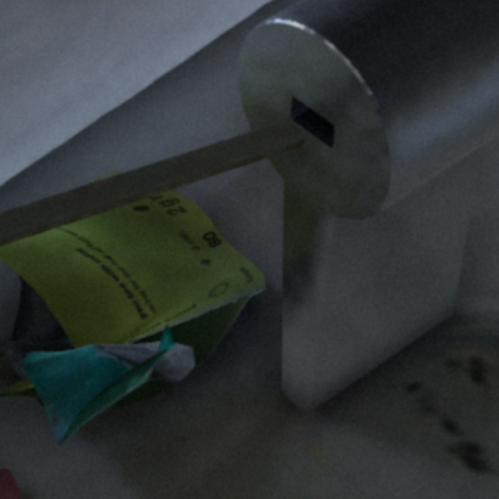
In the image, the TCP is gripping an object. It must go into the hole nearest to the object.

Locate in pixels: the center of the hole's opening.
(312, 122)

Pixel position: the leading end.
(297, 132)

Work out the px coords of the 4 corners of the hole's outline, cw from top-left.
(292, 95), (334, 125), (332, 149), (290, 118)

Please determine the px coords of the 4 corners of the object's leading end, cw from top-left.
(287, 119), (309, 138), (307, 144), (285, 125)

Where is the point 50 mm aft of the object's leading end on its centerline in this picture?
(51, 212)

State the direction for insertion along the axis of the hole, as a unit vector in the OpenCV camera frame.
[0.75, -0.45, 0.48]

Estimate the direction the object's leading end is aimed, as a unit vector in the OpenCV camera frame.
[0.80, -0.26, 0.54]

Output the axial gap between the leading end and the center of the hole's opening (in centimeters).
0.16 cm

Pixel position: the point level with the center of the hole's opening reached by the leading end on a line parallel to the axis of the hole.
(304, 127)

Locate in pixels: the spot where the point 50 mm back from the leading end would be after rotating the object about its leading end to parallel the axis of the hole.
(66, 274)

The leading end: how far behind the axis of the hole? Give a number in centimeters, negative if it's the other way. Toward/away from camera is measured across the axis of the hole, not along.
0.30

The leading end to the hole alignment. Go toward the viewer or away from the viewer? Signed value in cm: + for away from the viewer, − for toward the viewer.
-0.30

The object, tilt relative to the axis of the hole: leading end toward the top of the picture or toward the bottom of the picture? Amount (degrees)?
down, 11 degrees

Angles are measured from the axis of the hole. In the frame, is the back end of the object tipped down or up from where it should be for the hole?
up

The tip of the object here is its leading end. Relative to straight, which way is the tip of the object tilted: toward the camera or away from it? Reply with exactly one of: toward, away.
away
